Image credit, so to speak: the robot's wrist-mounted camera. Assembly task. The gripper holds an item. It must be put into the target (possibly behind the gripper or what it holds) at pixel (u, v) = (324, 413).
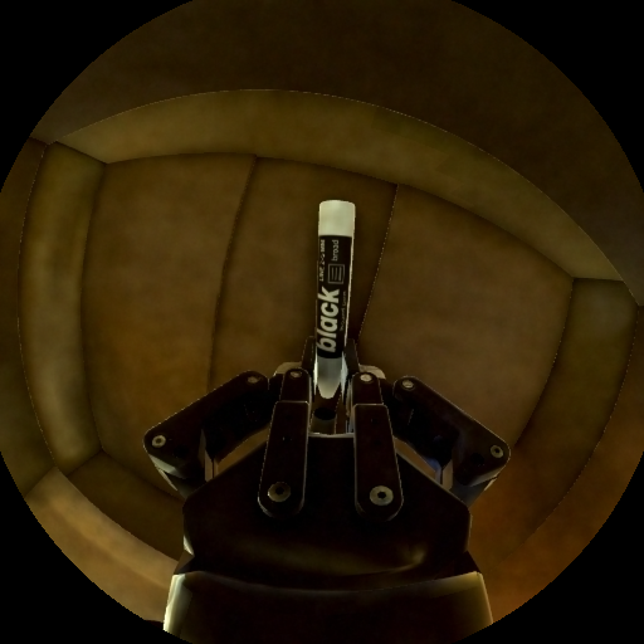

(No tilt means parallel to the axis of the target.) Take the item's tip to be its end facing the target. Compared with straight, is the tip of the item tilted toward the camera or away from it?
The tip is tilted 5° away from the camera.
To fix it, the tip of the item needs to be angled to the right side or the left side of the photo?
It needs to be angled to the left side.
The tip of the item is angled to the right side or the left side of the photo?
It is angled to the right side.
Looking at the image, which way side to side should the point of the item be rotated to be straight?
Left
